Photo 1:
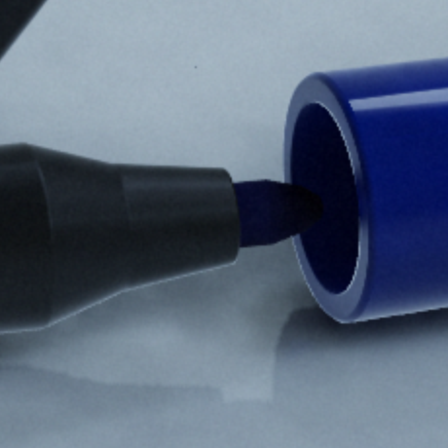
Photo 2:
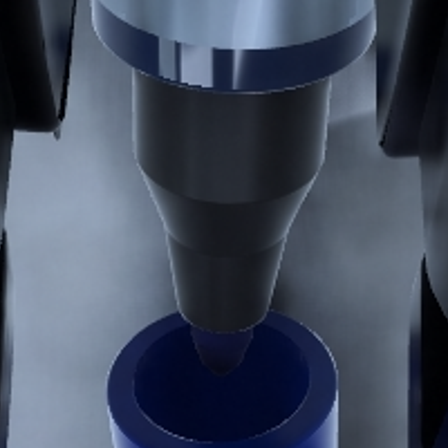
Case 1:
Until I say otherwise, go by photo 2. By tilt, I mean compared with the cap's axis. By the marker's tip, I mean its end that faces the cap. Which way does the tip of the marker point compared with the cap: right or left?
Left

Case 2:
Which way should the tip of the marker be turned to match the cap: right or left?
Right

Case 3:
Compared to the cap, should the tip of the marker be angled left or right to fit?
Right.

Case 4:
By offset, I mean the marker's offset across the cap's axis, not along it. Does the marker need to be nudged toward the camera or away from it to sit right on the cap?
Toward it

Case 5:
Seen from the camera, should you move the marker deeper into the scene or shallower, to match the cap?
Shallower
